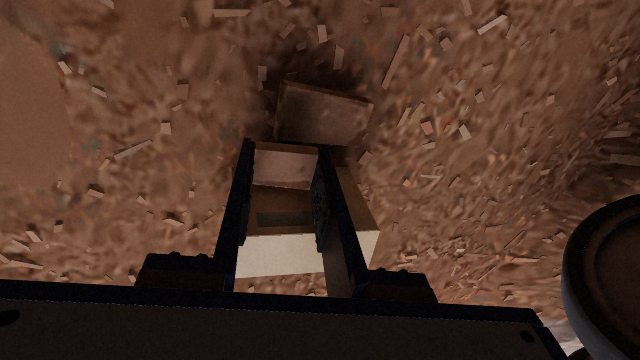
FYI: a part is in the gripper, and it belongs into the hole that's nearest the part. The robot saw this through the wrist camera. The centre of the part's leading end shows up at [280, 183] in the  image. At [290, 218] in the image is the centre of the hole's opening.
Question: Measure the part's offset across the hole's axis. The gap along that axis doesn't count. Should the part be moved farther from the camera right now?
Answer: No
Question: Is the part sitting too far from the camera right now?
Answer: Yes
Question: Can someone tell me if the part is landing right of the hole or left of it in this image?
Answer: It's landing left of it.
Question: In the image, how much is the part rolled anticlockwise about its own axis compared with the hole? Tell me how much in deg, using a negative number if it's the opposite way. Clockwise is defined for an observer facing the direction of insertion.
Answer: -9
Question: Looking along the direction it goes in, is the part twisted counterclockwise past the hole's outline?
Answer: No.
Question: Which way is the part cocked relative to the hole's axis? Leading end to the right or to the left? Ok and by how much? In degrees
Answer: 0°
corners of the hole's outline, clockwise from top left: [256, 212], [320, 210], [325, 224], [258, 227]
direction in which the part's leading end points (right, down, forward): [-0.15, 0.79, 0.60]
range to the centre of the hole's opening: 20.9 cm
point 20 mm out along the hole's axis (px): [294, 190]
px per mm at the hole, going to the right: 1.8
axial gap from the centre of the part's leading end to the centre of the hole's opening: 18 mm
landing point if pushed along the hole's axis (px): [278, 208]
